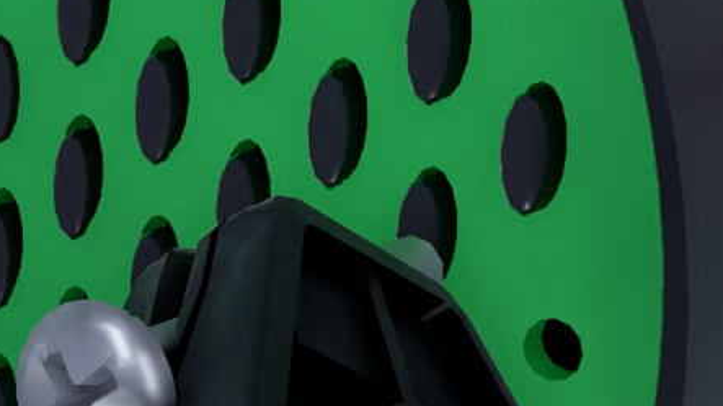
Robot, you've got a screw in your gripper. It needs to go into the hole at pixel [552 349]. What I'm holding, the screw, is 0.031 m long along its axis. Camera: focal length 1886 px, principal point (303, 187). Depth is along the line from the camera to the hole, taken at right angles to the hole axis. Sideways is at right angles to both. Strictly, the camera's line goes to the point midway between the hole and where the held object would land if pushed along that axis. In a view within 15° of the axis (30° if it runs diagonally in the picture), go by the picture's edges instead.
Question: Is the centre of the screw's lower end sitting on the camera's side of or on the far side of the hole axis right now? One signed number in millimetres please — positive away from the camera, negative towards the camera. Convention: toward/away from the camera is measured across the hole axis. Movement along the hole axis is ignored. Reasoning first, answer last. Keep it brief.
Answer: Leading end at (411, 270), hole at (552, 349)
Gap along the axis ≈ 25.6 mm
Pushed straight in, it lands at (587, 208)
Its miss has a component of 89.5 px towards the camera
Scale that way ≈ 13.64 px/mm
Offset = 89.5 / 13.64 = 6.6 mm
=> -6.6
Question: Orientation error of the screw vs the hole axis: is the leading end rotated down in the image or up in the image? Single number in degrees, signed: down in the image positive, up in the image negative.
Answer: -1
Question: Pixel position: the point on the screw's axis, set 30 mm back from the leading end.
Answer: (89, 397)
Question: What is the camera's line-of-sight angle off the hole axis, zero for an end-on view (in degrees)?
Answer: 26 deg
